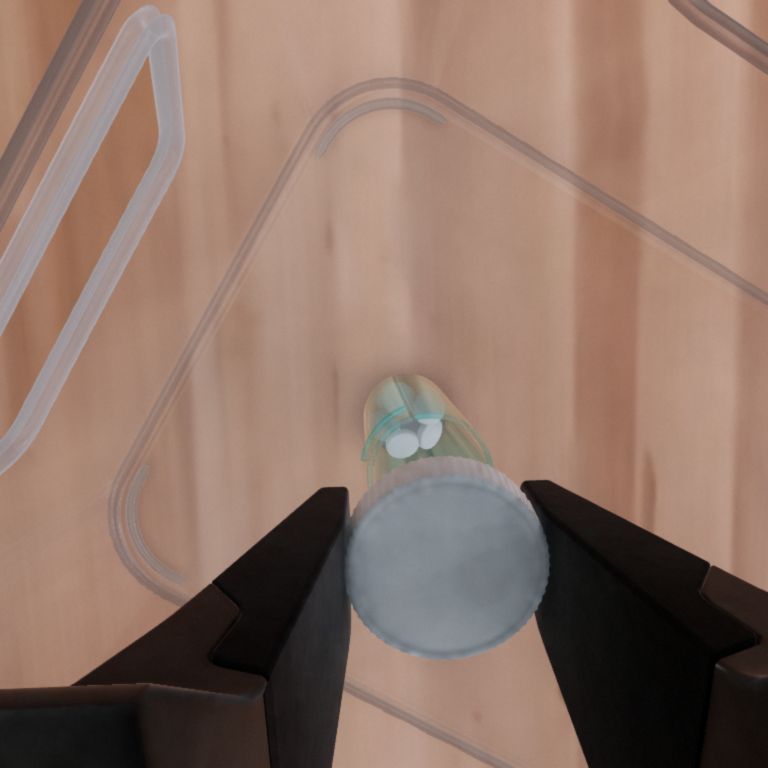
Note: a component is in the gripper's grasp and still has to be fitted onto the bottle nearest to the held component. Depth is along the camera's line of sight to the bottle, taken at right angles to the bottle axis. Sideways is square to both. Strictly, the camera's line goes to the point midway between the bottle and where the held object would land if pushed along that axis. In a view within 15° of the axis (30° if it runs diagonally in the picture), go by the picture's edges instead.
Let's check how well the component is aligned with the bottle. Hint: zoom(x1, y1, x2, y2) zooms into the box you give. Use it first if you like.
zoom(200, 350, 580, 730)
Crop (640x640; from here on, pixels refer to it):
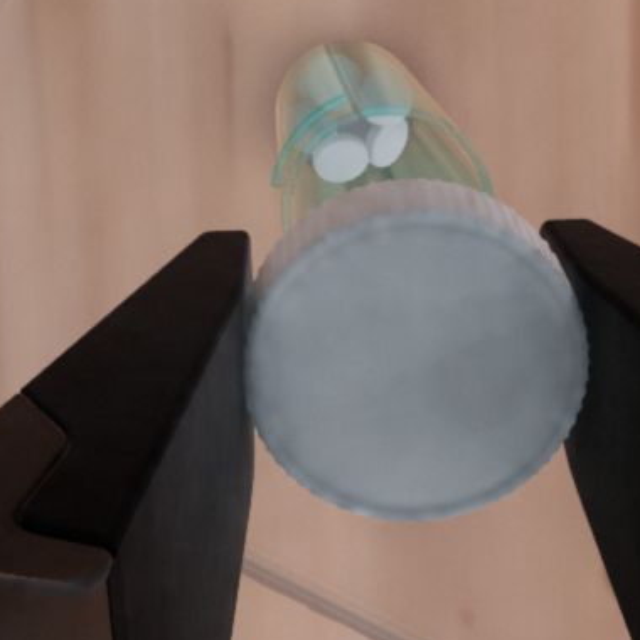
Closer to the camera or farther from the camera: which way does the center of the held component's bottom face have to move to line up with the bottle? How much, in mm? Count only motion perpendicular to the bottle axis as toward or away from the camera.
0.2 mm closer
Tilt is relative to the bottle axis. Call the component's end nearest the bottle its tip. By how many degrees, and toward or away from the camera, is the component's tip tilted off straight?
6.3 degrees, toward the camera.
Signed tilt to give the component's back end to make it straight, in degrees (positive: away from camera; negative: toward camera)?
-6.3°
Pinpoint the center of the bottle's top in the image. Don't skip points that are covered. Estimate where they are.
(388, 212)
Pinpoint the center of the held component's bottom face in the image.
(407, 331)
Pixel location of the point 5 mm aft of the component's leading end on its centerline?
(414, 362)
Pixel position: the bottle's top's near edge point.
(352, 112)
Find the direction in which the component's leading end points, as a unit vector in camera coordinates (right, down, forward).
[-0.02, -0.26, 0.97]
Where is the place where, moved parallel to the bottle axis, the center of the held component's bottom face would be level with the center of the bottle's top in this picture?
(370, 221)
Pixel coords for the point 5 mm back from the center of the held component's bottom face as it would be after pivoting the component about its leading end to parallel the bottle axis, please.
(415, 354)
